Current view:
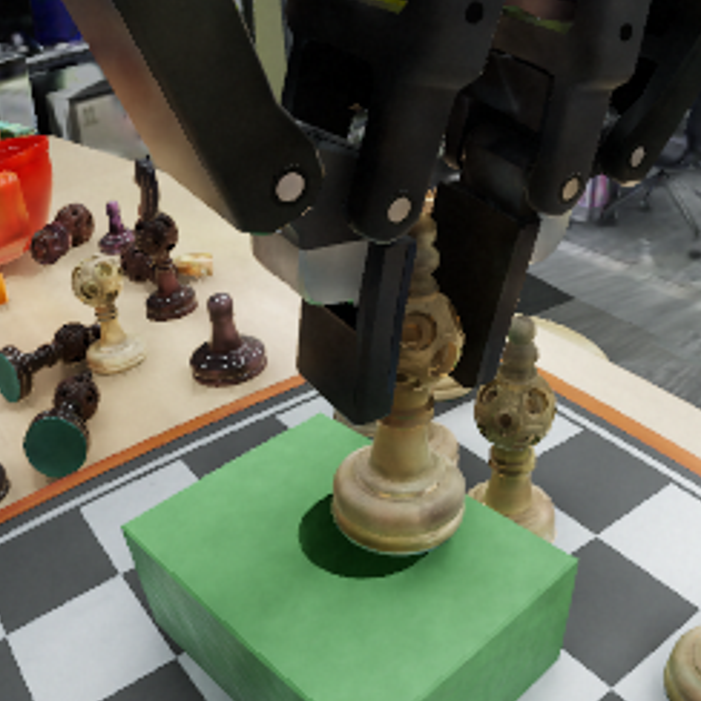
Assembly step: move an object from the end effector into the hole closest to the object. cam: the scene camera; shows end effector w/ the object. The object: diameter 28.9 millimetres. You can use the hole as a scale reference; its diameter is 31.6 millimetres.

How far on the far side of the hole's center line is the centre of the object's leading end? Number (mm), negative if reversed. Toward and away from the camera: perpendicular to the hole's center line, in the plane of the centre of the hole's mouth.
-0.9
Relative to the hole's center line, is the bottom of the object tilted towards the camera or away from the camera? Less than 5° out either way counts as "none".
none
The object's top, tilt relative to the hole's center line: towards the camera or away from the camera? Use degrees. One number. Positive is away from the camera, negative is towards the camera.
1
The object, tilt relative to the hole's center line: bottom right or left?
left
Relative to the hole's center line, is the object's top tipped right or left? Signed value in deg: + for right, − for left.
4
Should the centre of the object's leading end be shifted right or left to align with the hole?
left
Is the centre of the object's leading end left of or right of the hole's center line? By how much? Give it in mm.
7.0 mm right
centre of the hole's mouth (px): x=367, y=528
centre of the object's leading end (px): x=397, y=513
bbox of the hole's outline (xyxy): [297, 485, 437, 578]
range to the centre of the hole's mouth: 16.8 cm
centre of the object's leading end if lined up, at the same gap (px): x=366, y=512
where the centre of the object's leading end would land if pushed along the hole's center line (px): x=398, y=529
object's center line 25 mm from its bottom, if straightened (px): x=393, y=419
